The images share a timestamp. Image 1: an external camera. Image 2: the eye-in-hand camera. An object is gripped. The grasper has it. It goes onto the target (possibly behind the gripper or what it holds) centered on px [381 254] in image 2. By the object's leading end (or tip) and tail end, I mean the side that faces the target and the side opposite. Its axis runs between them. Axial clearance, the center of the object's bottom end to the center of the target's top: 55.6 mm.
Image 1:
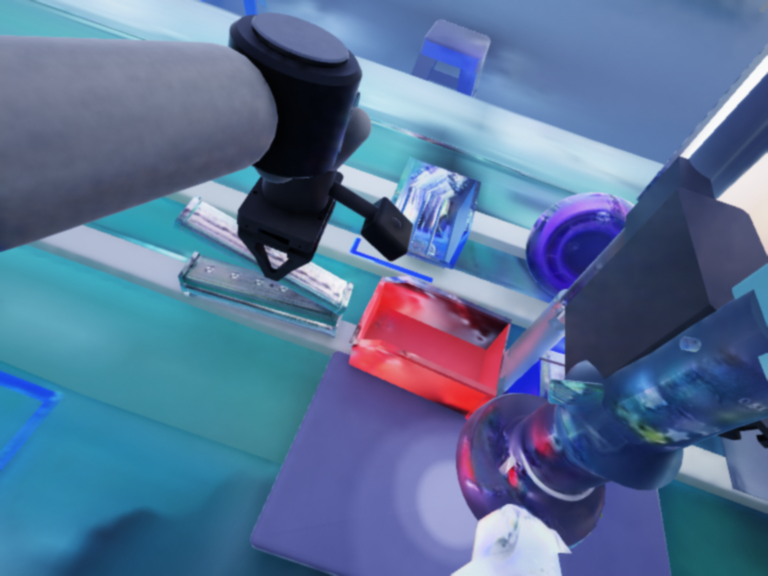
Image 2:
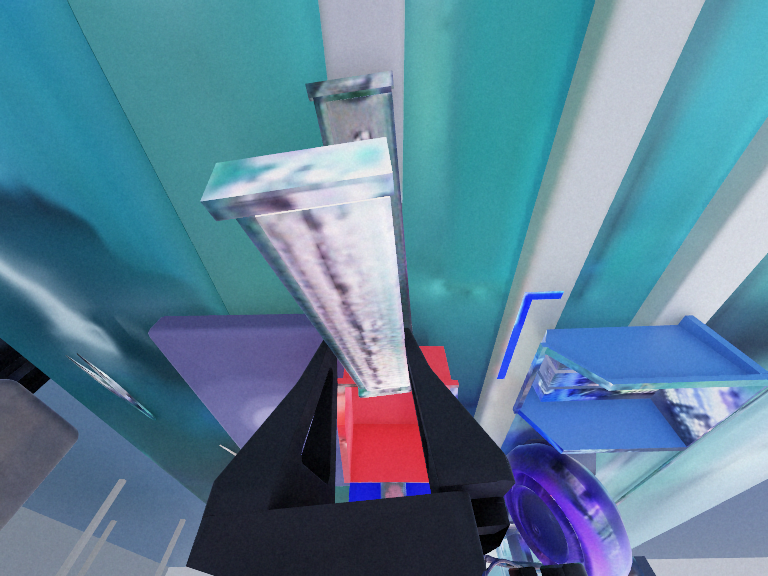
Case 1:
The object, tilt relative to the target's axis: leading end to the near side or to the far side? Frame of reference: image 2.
near side
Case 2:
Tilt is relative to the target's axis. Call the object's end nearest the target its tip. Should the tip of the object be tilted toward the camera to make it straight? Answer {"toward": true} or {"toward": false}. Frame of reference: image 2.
{"toward": false}
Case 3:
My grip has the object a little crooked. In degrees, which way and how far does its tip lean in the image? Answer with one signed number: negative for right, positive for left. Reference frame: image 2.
6°
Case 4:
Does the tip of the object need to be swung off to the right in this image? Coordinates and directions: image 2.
Yes.
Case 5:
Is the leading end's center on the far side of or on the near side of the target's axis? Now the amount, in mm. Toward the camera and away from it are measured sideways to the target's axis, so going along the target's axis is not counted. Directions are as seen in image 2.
9.5 mm to the far side
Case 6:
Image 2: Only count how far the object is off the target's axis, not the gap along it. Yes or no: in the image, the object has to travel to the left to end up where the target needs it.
No
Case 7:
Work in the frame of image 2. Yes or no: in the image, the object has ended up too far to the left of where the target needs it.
Yes
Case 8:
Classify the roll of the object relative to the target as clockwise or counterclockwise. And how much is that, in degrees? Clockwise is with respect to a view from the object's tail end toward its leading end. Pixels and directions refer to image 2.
0°
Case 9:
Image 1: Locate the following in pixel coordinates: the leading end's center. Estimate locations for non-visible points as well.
x=268, y=261
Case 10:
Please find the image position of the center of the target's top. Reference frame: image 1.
x=265, y=284
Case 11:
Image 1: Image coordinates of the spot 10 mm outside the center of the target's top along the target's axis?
x=265, y=279
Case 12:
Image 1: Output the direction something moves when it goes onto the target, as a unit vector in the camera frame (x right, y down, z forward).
[-0.20, 0.60, 0.78]
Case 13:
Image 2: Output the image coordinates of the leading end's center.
x=364, y=325
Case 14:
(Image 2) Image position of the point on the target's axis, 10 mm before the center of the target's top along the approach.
x=381, y=262
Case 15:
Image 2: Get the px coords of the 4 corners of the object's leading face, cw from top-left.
x=216, y=163, x=386, y=136, x=409, y=373, x=358, y=379
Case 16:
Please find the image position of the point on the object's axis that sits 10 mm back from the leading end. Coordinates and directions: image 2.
x=366, y=343
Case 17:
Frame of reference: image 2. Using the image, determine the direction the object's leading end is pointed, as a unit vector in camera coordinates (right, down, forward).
[-0.09, -0.83, 0.55]
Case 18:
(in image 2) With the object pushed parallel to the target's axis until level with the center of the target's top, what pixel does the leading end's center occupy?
x=369, y=266
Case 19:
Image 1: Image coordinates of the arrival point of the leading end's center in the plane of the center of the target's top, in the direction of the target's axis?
x=269, y=292
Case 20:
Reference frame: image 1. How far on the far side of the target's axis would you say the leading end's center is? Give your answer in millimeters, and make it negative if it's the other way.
-11.5
